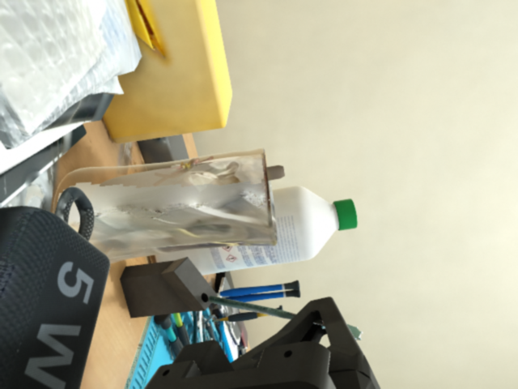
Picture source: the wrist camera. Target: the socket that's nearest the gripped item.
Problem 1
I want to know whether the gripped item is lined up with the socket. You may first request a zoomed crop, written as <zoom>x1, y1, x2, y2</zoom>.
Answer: <zoom>160, 250, 260, 350</zoom>
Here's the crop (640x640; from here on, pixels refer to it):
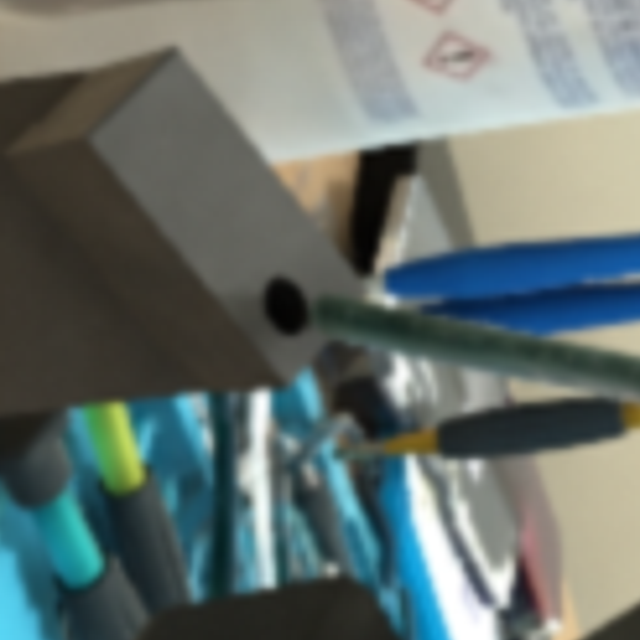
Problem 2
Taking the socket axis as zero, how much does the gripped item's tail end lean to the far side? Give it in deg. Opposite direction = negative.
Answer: -3
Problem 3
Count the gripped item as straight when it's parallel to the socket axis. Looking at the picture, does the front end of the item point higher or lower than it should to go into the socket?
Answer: higher
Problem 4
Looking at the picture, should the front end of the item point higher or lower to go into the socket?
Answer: lower
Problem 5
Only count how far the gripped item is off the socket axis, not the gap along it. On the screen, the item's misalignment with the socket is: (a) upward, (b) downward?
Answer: (b) downward
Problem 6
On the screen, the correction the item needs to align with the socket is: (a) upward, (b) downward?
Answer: (a) upward
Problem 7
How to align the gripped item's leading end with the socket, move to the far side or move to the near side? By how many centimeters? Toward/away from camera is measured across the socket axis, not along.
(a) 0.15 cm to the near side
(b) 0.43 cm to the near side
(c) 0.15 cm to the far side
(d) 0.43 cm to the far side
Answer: b
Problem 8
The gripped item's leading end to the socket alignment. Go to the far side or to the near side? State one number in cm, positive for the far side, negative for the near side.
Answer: -0.43
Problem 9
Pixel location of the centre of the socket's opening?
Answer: [285, 306]
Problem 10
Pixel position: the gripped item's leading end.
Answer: [320, 313]
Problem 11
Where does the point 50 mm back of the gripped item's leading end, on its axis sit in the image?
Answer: [541, 366]
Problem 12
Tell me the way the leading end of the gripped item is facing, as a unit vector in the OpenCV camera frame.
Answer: [-0.62, 0.13, 0.78]
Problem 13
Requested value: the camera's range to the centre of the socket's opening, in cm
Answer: 28.5 cm
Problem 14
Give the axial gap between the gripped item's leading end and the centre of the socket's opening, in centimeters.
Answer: 0.16 cm
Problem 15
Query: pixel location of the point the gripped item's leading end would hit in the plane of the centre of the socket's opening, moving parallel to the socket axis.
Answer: [314, 314]
